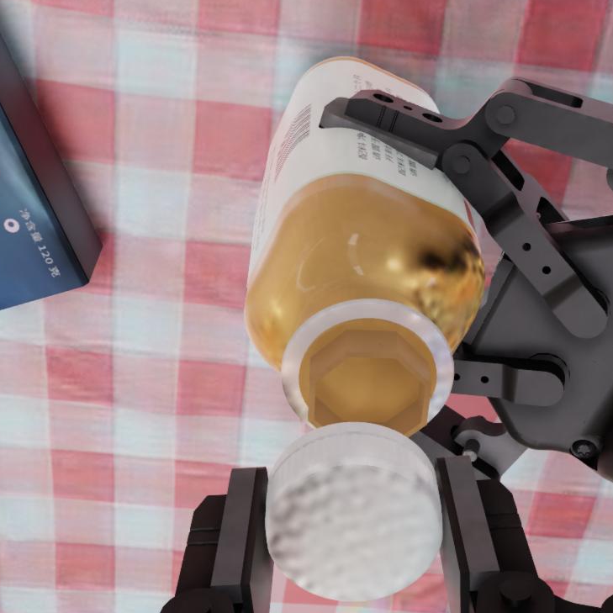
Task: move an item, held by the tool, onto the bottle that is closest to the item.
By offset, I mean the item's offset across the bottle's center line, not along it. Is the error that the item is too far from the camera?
Yes
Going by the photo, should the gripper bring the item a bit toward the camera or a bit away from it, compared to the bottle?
A bit toward the camera, 1.8 mm.
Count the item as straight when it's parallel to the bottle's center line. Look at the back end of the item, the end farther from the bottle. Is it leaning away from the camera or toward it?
Toward it
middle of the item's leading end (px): (352, 494)
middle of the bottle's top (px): (368, 403)
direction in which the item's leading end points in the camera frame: [-0.01, -0.44, 0.90]
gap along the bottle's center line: 29.3 mm
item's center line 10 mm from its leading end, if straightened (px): (353, 528)
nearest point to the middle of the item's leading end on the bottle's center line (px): (373, 487)
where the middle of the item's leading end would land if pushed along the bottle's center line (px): (350, 409)
